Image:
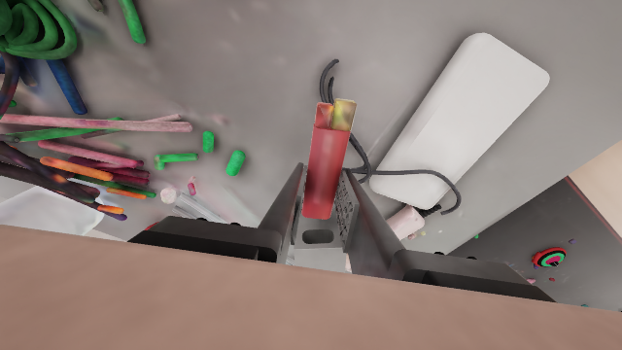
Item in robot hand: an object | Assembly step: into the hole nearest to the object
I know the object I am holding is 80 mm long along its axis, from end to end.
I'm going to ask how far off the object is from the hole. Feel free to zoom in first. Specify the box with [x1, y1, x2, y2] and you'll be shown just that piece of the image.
[220, 100, 410, 290]
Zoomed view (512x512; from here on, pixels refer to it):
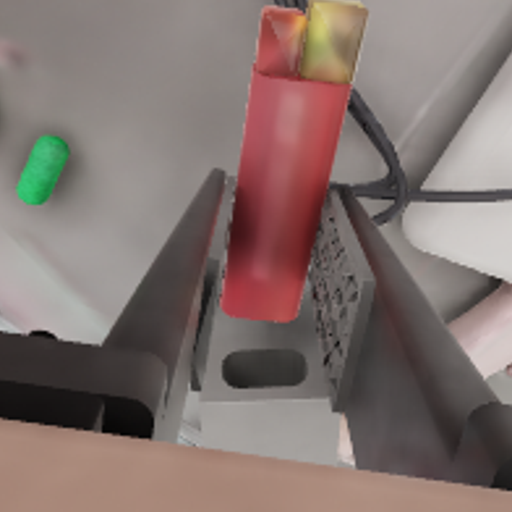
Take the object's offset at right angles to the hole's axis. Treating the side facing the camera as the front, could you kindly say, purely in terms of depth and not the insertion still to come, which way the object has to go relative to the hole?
Toward the front
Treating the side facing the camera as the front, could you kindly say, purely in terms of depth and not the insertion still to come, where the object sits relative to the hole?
Behind it
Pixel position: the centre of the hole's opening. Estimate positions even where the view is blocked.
(264, 367)
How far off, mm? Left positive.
1 mm
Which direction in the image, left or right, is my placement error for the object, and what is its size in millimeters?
Left, 1 mm
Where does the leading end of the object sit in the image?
(259, 308)
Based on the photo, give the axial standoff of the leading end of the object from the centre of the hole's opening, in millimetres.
17 mm
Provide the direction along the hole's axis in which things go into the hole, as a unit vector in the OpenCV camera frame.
[0.03, 0.86, 0.52]
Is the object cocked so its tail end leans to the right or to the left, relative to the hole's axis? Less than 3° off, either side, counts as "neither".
right
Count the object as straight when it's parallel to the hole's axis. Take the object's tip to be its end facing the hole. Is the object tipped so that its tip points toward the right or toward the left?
Its tip points toward the left.
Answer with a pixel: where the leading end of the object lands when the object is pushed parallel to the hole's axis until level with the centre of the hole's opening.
(260, 353)
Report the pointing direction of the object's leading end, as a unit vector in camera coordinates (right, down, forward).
[-0.13, 0.85, 0.51]
